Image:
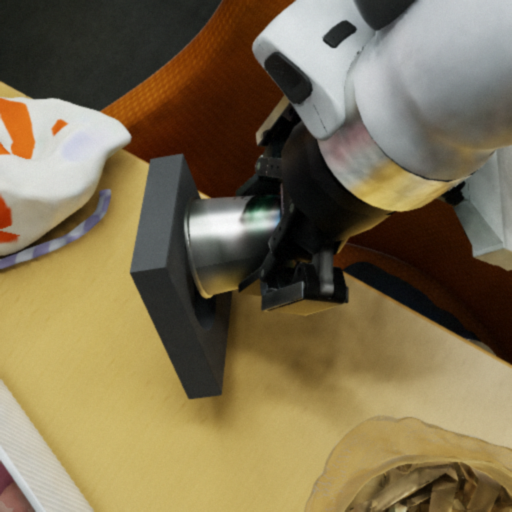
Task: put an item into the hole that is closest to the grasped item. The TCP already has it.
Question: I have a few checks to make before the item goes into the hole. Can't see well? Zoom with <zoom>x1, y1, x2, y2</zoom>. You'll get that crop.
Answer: <zoom>90, 80, 400, 390</zoom>
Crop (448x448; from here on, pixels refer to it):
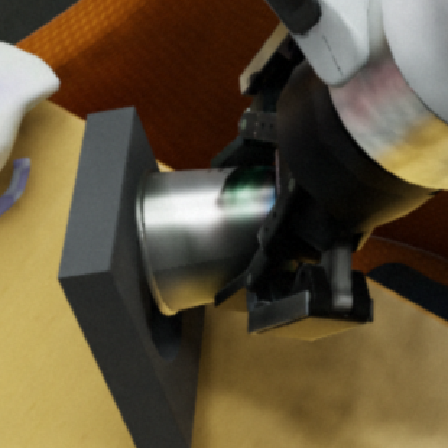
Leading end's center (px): (158, 242)
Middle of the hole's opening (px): (160, 288)
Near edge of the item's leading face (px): (139, 244)
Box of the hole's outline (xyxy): [137, 214, 181, 361]
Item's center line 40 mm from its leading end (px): (242, 229)
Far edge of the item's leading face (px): (175, 240)
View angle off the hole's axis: 75°
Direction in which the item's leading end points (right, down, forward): [-0.97, 0.15, 0.21]
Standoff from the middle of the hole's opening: 3 mm
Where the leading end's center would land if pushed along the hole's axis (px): (151, 243)

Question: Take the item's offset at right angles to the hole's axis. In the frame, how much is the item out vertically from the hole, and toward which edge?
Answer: 21 mm, toward the top edge

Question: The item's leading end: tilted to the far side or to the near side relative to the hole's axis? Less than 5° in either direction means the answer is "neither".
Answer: neither

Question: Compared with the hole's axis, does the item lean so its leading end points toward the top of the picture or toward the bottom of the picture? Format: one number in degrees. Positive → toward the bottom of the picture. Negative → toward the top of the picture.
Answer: 0

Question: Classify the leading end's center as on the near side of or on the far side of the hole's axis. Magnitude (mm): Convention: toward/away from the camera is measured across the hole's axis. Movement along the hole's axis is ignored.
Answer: Can't tell exactly from this view: probably between 7 mm to the near side and 4 mm to the far side. A closer look or another angle would help.
